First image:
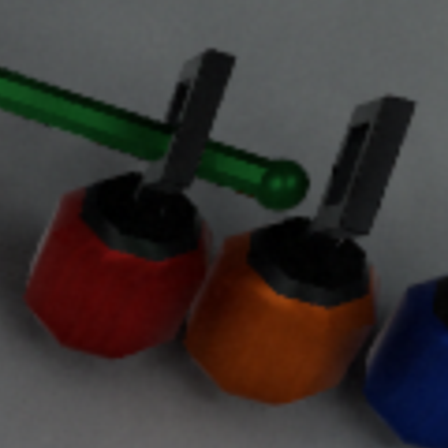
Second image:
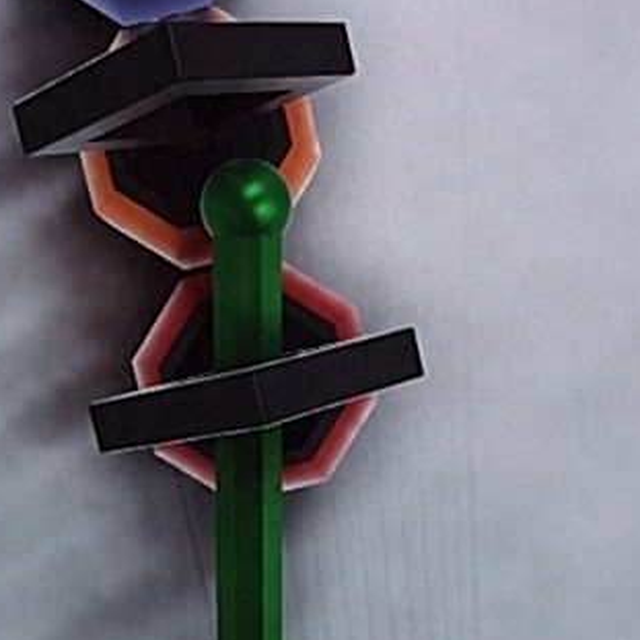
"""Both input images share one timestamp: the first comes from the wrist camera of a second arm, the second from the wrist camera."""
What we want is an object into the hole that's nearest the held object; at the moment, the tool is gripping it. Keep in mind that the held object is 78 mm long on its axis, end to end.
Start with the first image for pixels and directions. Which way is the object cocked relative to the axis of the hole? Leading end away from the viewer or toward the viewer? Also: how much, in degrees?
toward, 13 degrees
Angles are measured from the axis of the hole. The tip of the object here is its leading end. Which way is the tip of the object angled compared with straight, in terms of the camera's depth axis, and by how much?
Toward the camera, 13°
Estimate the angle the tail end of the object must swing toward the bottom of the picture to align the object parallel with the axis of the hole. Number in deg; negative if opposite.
4
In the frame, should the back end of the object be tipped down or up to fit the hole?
down
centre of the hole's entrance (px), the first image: (347, 165)
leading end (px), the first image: (307, 194)
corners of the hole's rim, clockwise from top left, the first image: (352, 127), (371, 121), (341, 204), (323, 207)
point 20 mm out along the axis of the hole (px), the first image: (145, 112)
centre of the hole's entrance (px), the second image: (189, 115)
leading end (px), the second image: (246, 157)
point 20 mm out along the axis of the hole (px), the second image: (273, 462)
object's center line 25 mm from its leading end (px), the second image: (249, 573)
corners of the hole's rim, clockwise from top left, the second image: (86, 141), (184, 94), (293, 89), (194, 132)
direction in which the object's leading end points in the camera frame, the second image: [-0.01, -0.98, -0.19]
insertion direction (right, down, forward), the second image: [-0.24, -0.97, -0.10]
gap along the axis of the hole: 3 mm
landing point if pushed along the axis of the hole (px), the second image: (235, 112)
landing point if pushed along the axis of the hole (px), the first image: (333, 201)
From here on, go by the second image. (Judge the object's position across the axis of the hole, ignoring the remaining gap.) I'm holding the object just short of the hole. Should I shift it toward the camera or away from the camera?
I should shift it toward the camera.
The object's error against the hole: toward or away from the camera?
Away
